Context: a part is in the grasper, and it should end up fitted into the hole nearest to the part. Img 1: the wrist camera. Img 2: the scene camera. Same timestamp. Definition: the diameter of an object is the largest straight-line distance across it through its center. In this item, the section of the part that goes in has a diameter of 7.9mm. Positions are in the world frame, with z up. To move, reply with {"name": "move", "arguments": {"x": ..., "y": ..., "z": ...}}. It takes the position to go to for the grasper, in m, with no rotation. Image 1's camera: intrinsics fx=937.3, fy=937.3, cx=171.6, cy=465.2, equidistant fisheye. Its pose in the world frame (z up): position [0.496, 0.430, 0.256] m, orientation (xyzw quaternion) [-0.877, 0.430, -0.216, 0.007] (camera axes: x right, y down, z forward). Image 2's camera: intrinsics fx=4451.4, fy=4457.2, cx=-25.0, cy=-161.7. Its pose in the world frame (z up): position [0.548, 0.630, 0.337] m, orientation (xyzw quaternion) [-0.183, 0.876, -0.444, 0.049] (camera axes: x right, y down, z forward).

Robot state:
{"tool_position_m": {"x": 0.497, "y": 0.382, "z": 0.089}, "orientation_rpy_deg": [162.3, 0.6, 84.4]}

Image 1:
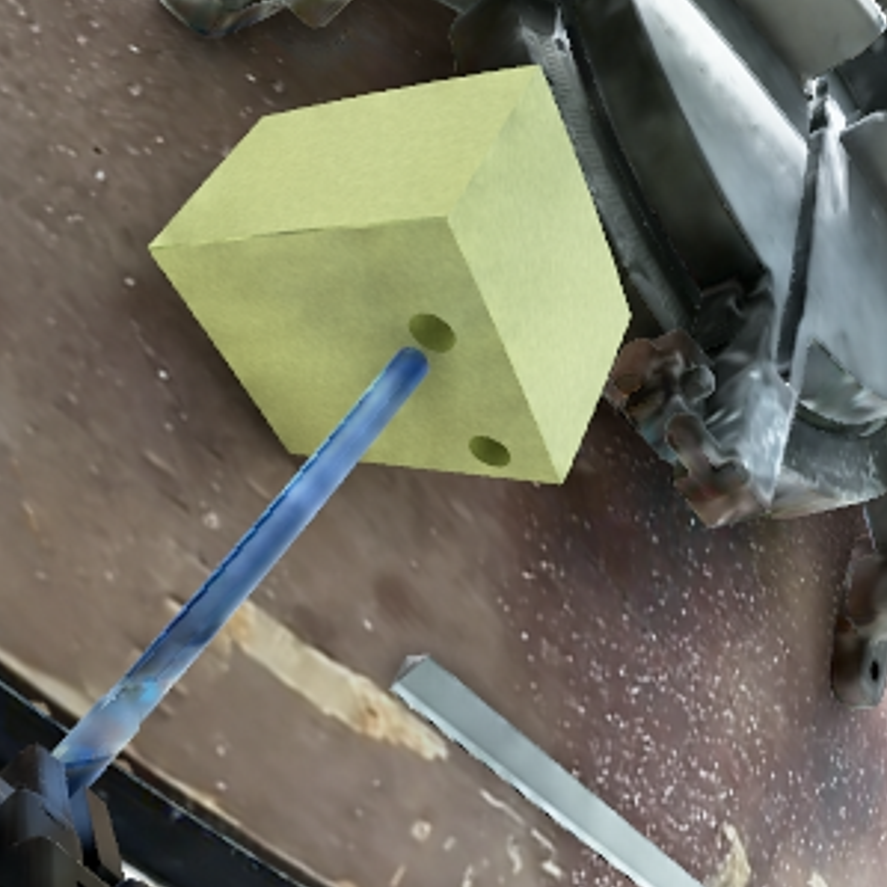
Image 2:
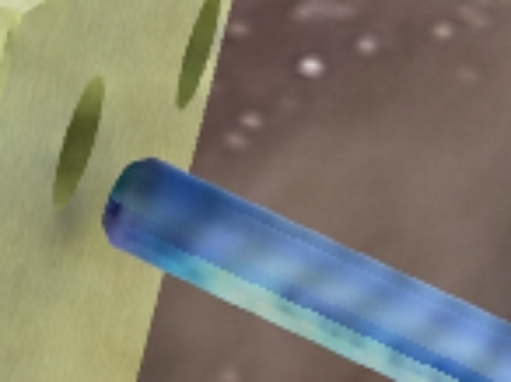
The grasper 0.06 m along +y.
{"name": "move", "arguments": {"x": 0.497, "y": 0.442, "z": 0.089}}
